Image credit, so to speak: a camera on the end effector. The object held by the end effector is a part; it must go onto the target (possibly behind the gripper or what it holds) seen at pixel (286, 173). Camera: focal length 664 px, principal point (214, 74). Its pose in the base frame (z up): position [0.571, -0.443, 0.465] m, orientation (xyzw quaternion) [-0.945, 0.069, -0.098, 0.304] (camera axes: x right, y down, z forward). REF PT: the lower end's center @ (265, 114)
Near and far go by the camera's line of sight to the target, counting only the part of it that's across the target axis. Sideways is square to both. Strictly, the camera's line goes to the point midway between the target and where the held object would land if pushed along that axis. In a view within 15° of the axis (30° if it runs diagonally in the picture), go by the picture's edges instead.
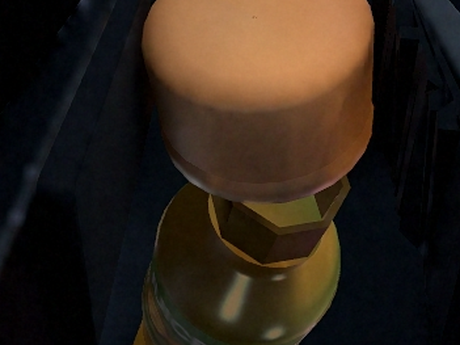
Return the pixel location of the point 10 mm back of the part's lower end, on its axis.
(260, 67)
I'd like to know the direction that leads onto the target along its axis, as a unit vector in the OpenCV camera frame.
[-0.14, 0.59, 0.80]
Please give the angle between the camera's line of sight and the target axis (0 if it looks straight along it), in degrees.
31 degrees
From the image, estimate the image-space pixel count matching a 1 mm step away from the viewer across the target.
4.4
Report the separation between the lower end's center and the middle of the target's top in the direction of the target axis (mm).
31.4 mm
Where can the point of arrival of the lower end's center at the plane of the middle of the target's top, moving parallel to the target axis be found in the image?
(231, 205)
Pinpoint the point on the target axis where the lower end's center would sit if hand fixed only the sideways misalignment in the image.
(332, 78)
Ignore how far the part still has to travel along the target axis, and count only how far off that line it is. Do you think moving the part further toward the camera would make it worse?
Yes
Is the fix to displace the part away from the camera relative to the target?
Yes
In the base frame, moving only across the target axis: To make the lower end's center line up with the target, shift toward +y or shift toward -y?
+y
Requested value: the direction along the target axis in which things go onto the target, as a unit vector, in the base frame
[0.00, 0.00, -1.00]
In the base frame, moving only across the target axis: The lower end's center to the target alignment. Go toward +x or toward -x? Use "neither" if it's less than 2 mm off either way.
+x
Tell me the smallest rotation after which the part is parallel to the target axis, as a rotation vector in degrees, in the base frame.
[10, 14, 0]
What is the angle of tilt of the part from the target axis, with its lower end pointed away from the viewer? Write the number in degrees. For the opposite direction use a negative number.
-1
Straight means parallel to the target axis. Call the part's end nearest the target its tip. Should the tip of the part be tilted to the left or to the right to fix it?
The tip should be tilted to the left.
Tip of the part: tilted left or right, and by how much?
Right by 17°
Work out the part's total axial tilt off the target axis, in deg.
17 degrees
